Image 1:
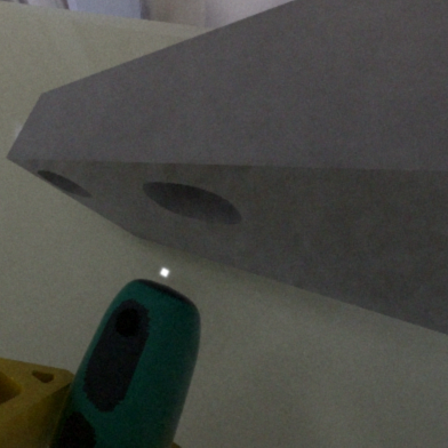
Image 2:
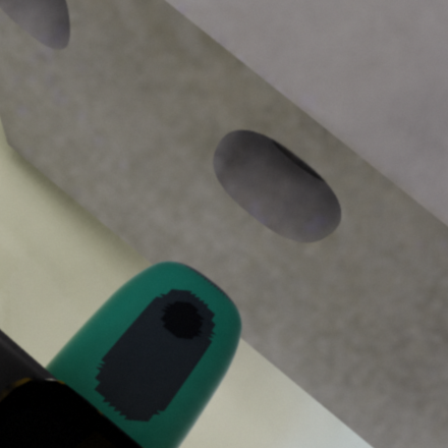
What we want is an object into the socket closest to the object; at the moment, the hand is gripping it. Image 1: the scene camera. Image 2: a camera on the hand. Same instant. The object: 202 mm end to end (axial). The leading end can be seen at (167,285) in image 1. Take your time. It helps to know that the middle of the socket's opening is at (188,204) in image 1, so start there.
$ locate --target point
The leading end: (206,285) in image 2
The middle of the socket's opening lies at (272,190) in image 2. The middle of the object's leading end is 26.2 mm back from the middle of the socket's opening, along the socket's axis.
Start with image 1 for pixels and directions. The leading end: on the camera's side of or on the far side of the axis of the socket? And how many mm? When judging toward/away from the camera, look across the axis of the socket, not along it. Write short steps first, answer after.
Image 1: leading end at (167,285), socket at (188,204)
Image 2: leading end at (206,285), socket at (272,190)
Let g be the gap along the axis, d the offset away from image 1's camera, and s the offset to the right in image 1
s ≈ 2.9 mm
In image 1 it looks 25.1 mm out along the axis: 0.95 g + 0.31 d - 0.01 s = 25.1
In image 2 it looks 2.1 mm across the axis (right is positive): -0.52 d + 0.85 s = 2.1
Solving: g = 26.2 mm, d = 0.7 mm
Answer: far side, 0.7 mm
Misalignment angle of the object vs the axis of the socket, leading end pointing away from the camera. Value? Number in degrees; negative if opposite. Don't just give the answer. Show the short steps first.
Leading end at (167,285)
30 mm back along its center line: (128,388)
If it were straight, that would be at (128,386)
The difference has a component of 1.6 px towards the camera
At about 1.59 px/mm, that's 1.6 / 1.59 = 1.0 mm
Its rear end leans asin(1.0 / 30) = 2° that way, so its leading end points away from the camera
Answer: 2
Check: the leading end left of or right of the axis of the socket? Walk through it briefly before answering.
Leading end at (167,285), socket at (188,204)
Gap along the axis ≈ 26.2 mm
Pushed straight in, it lands at (197,208)
Its miss has a component of 9.4 px right
Scale that way ≈ 3.21 px/mm
Offset = 9.4 / 3.21 = 2.9 mm
Answer: right
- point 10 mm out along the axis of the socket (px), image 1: (177,232)
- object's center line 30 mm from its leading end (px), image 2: (118,399)
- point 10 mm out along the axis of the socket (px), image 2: (246,222)
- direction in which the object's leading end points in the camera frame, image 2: [0.61, -0.74, 0.27]
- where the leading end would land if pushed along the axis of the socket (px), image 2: (275,200)
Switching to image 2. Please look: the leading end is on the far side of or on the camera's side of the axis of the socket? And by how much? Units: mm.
far side, 2.3 mm
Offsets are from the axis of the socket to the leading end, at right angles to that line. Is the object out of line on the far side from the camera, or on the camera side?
On the far side from the camera, 2.3 mm.
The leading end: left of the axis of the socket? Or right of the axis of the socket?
right
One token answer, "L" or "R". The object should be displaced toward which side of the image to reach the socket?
L
